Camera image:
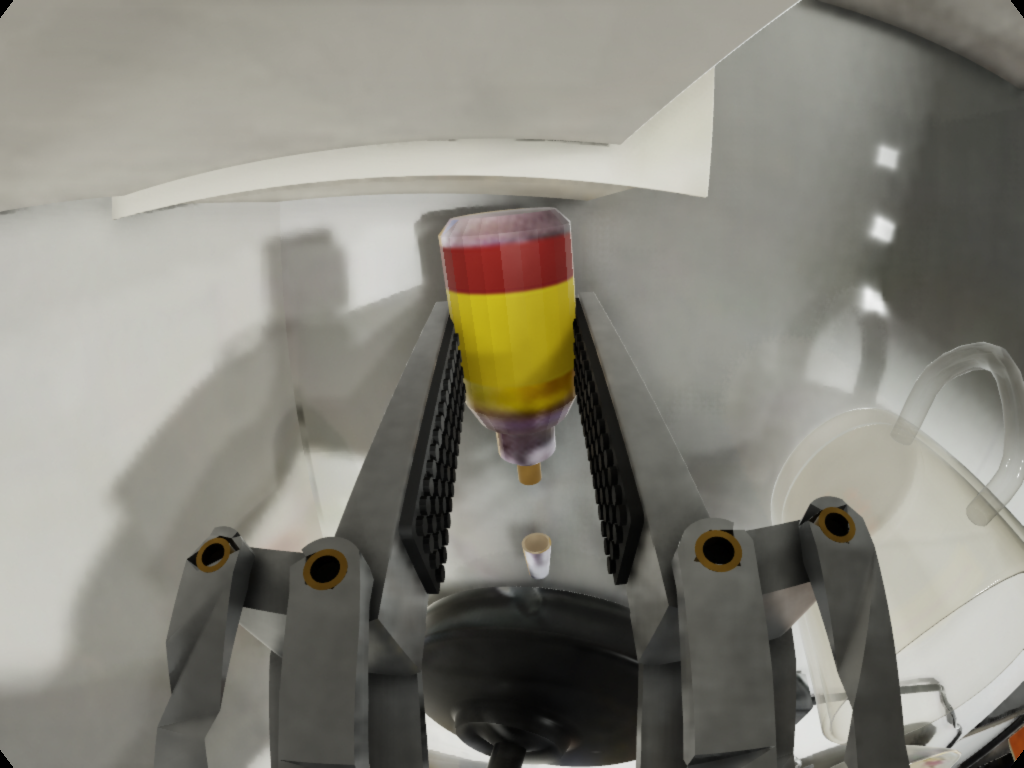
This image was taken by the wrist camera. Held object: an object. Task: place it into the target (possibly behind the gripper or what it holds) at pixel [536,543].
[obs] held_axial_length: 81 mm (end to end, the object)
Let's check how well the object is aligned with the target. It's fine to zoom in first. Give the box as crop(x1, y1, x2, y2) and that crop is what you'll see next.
crop(440, 390, 680, 630)
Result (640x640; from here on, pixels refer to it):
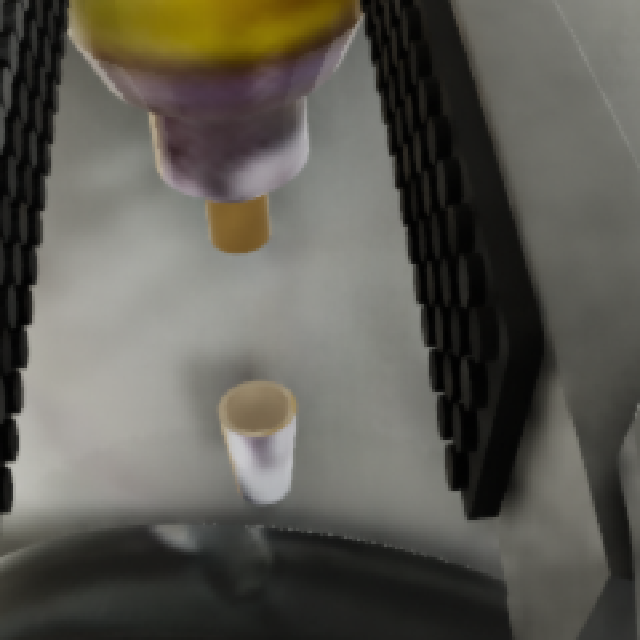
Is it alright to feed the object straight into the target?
Yes. It's lined up and straight, so slide it straight in.
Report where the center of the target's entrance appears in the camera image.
(257, 408)
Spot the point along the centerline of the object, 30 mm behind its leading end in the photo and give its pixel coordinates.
(218, 12)
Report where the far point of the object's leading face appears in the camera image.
(238, 215)
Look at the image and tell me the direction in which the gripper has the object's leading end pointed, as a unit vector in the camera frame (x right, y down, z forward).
[0.10, 0.90, 0.43]
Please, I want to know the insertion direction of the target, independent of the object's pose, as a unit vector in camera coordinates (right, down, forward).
[0.09, 0.90, 0.42]
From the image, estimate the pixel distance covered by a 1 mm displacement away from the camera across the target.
5.2
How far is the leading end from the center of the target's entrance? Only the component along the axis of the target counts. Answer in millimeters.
30.0 mm
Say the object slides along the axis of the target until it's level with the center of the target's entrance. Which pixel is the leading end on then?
(255, 407)
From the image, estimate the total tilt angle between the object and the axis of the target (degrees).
1 degree
